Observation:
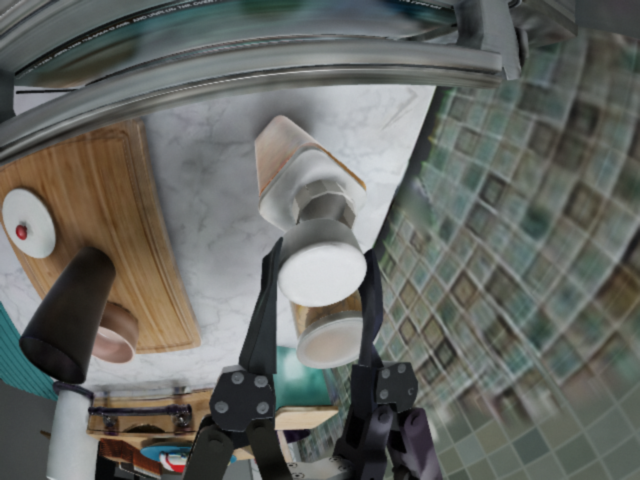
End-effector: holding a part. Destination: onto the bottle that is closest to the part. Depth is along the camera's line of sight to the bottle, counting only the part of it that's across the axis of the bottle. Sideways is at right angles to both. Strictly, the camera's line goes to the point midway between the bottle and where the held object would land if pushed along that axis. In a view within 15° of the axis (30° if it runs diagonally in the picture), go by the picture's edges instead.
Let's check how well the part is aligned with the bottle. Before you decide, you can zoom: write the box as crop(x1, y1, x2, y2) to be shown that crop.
crop(210, 130, 410, 330)
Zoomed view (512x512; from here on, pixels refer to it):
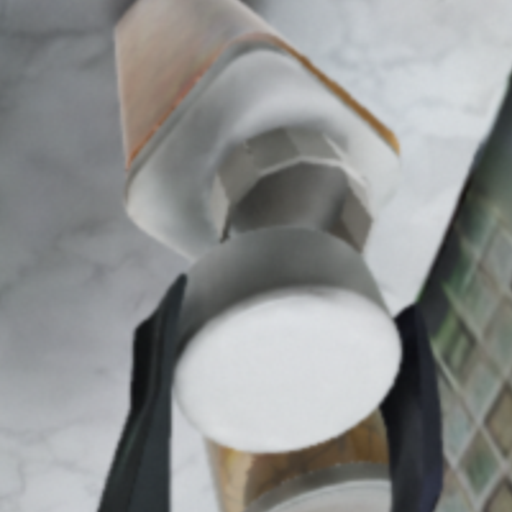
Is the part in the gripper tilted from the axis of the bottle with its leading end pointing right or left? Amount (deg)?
Right, 4 degrees
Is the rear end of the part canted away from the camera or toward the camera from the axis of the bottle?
Away
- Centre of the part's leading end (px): (271, 311)
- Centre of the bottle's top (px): (301, 230)
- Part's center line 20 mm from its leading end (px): (291, 383)
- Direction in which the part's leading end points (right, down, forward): [-0.19, -0.61, 0.77]
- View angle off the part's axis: 42 degrees
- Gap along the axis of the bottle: 23.1 mm
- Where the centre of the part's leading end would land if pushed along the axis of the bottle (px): (248, 251)
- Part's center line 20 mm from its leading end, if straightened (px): (297, 377)
